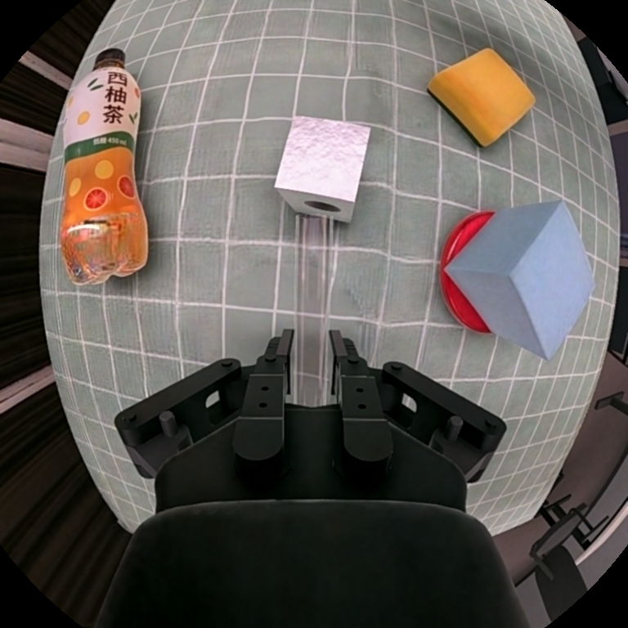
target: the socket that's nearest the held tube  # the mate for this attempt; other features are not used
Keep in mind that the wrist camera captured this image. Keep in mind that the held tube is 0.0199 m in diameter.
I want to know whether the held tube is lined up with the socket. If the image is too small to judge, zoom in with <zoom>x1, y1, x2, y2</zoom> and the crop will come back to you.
<zoom>180, 150, 360, 330</zoom>
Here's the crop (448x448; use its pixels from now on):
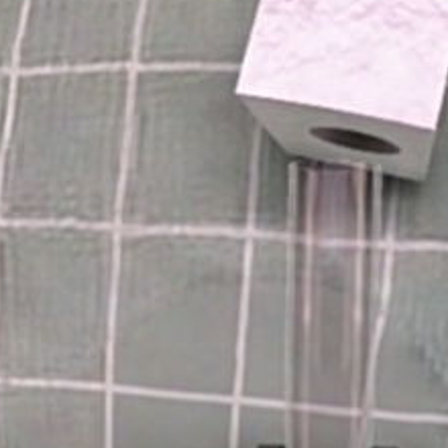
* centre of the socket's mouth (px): (354, 141)
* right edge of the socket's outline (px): (400, 151)
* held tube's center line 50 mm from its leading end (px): (329, 389)
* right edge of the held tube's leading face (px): (381, 166)
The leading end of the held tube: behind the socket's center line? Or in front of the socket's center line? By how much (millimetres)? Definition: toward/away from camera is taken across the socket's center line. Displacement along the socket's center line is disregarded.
Can't tell exactly from this view: probably between 4.0 mm in front and 6.0 mm behind. I'd look again from closer, or from another side.
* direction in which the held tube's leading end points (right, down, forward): [0.03, -0.98, -0.22]
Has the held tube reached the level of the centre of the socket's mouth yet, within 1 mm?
no
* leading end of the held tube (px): (335, 165)
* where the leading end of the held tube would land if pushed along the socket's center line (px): (342, 136)
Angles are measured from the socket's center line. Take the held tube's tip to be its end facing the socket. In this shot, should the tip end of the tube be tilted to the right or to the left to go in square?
It should be tilted to the right.
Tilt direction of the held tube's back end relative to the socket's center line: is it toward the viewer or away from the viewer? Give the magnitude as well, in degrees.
away, 1 degree
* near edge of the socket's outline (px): (357, 131)
